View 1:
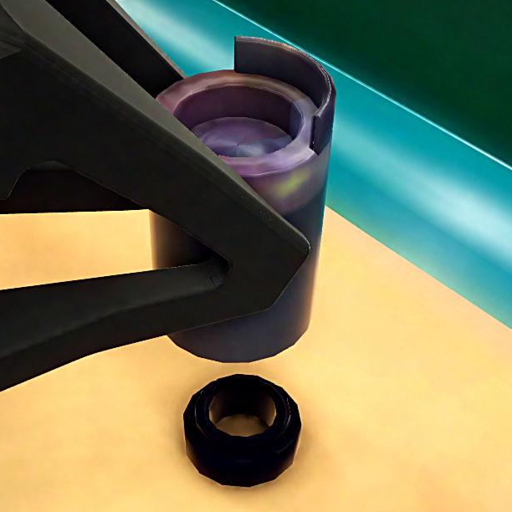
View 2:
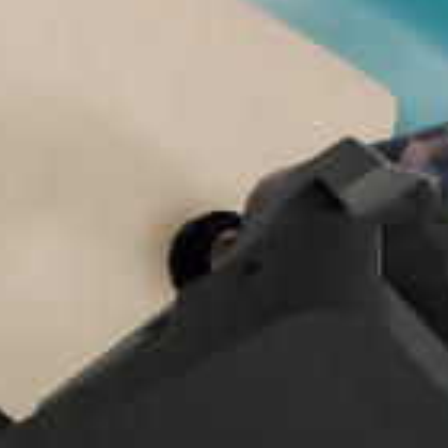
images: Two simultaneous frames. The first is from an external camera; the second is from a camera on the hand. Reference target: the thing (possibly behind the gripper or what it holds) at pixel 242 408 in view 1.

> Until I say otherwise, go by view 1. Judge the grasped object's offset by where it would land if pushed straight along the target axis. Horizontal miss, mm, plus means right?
-1.9 mm
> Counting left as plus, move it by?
-1.9 mm
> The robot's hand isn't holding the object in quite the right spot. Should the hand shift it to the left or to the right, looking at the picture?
It should shift it to the right.
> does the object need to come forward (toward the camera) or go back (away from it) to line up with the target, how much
forward, 3.2 mm
